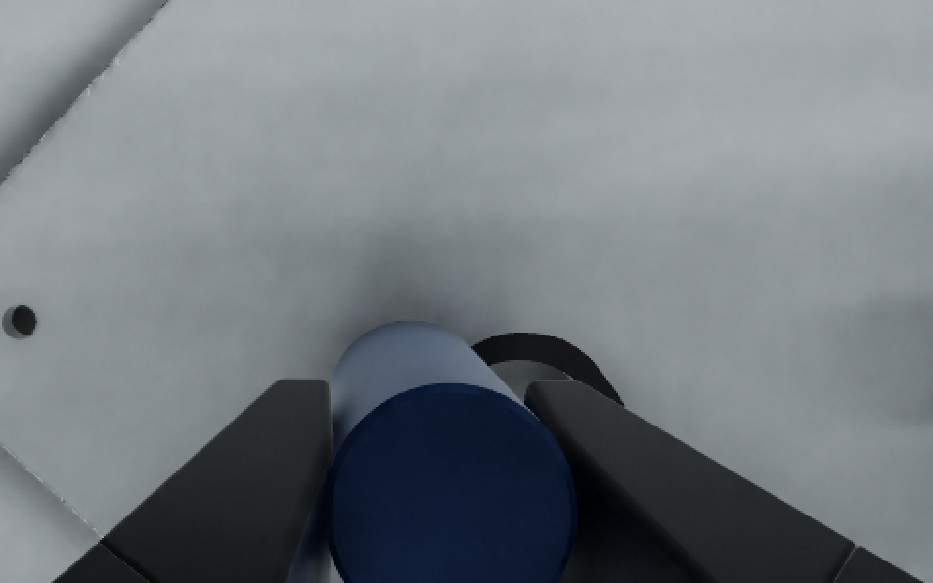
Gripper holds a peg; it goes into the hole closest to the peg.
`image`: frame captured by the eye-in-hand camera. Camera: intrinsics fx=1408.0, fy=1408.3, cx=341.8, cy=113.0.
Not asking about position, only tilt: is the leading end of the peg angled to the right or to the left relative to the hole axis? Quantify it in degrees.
Right, 0.7°

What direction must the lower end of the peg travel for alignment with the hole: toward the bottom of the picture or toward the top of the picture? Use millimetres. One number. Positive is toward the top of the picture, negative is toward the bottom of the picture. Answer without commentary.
-5

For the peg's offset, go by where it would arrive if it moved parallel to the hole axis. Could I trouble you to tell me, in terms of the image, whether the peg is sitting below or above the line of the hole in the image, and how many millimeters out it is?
Above, 5 mm

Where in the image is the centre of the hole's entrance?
[520, 448]

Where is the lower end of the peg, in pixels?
[409, 402]

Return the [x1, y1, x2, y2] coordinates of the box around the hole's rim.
[433, 359, 607, 537]

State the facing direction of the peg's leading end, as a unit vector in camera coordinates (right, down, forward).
[0.00, 0.07, 1.00]

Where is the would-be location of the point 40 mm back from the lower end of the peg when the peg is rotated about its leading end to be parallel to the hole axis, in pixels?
[445, 482]
